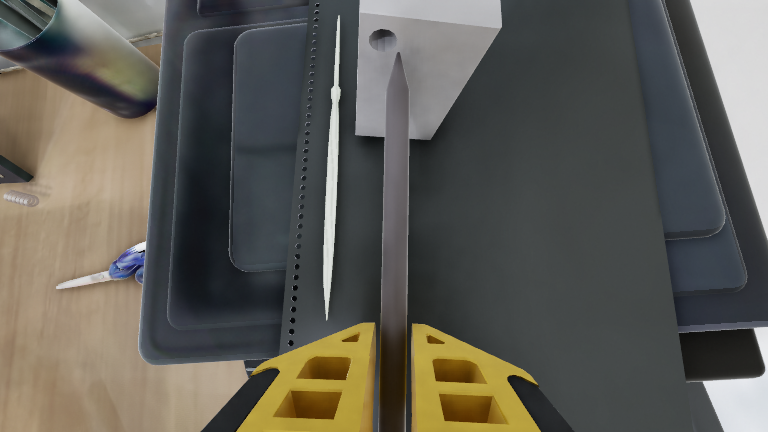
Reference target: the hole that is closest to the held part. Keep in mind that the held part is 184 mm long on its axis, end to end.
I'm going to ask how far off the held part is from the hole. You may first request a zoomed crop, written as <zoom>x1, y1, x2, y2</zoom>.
<zoom>340, 0, 480, 140</zoom>
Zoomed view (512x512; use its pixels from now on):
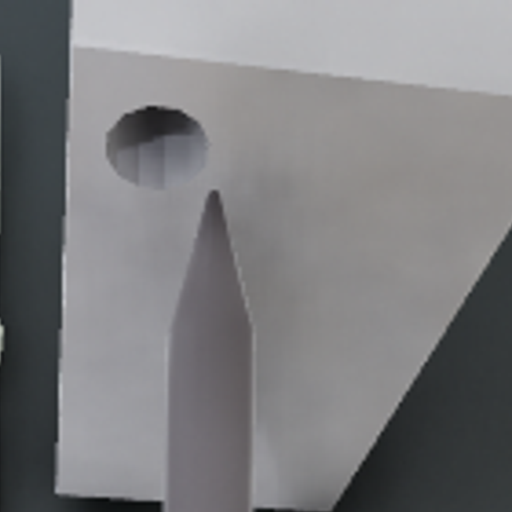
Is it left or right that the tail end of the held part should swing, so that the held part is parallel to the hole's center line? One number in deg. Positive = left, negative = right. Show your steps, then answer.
Leading end at (213, 190)
30 mm back along its center line: (208, 493)
If it were straight, that would be at (211, 482)
The difference has a component of 2.7 px left
At about 10.91 px/mm, that's 2.7 / 10.91 = 0.2 mm
Its tail end leans asin(0.2 / 30) = 0° that way
So: 0
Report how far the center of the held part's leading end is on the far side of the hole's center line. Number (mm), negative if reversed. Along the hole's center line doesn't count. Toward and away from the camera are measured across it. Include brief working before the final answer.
Leading end at (213, 190), hole at (157, 149)
Gap along the axis ≈ 2.1 mm
Pushed straight in, it lands at (213, 171)
Its miss has a component of 21.4 px farther from the camera
Scale that way ≈ 8.28 px/mm
Offset = 21.4 / 8.28 = 2.6 mm
So: 2.6
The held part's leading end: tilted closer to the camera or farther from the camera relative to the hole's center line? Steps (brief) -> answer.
Leading end at (213, 190)
30 mm back along its center line: (208, 493)
If it were straight, that would be at (211, 482)
The difference has a component of 11.7 px farther from the camera
At about 5.12 px/mm, that's 11.7 / 5.12 = 2.3 mm
Its tail end leans asin(2.3 / 30) = 4° that way, so its leading end points closer to the camera
So: closer
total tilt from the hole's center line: 4 degrees
